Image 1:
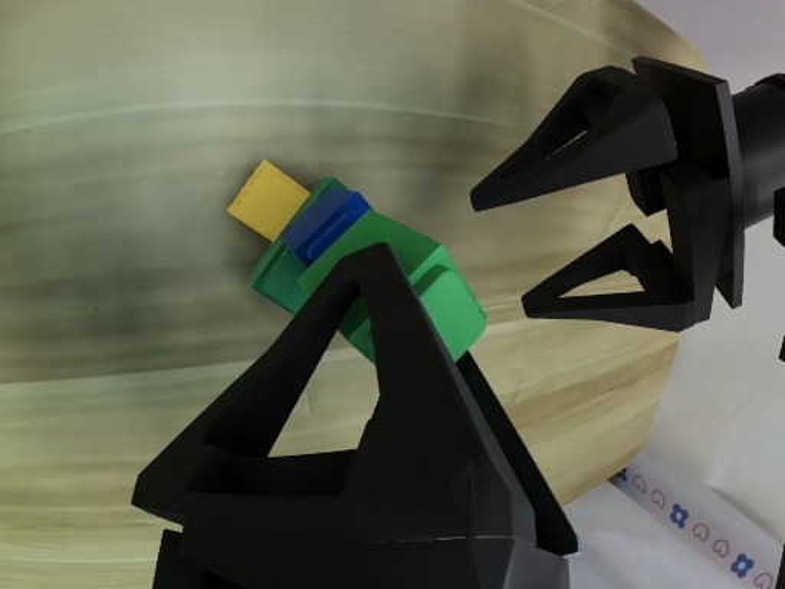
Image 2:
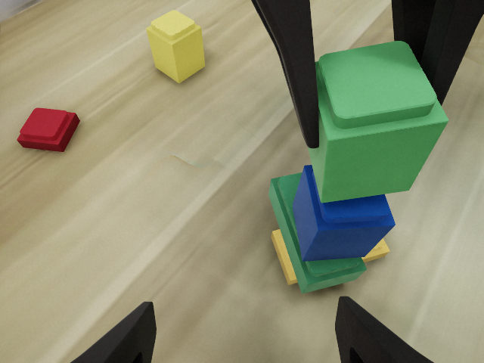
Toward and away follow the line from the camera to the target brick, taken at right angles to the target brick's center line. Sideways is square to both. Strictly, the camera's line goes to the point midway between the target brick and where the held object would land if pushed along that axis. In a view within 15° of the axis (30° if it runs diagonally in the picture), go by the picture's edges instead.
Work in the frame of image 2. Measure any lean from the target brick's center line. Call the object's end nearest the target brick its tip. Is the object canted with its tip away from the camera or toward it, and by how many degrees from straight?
Tip away from the camera, 6°
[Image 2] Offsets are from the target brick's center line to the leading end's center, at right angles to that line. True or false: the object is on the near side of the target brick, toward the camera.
False
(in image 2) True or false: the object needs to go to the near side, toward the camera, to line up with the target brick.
True
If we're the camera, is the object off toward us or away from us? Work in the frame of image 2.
away from us
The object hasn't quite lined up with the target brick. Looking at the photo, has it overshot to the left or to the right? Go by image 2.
It has overshot to the left.
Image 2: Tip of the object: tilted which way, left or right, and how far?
7° to the right
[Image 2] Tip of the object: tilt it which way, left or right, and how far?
7° to the left
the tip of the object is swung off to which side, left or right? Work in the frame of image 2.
right
